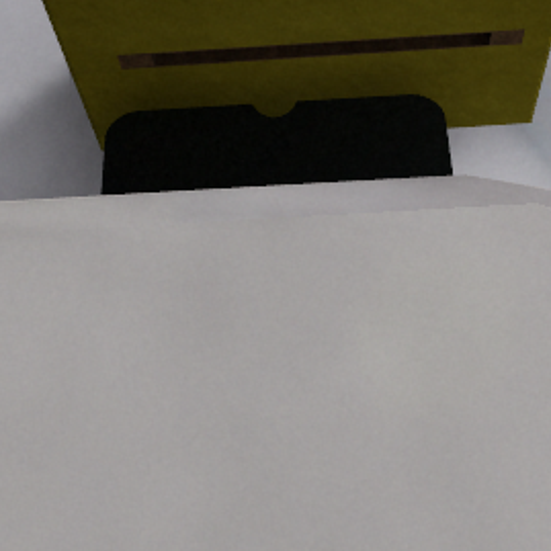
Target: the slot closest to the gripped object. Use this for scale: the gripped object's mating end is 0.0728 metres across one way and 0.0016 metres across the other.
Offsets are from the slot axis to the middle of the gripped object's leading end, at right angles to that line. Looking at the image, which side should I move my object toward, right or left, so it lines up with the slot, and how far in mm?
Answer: Right, 11.2 mm
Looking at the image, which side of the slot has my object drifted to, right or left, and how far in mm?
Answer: Left, 11.2 mm
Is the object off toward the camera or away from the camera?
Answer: away from the camera
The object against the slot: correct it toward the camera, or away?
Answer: toward the camera
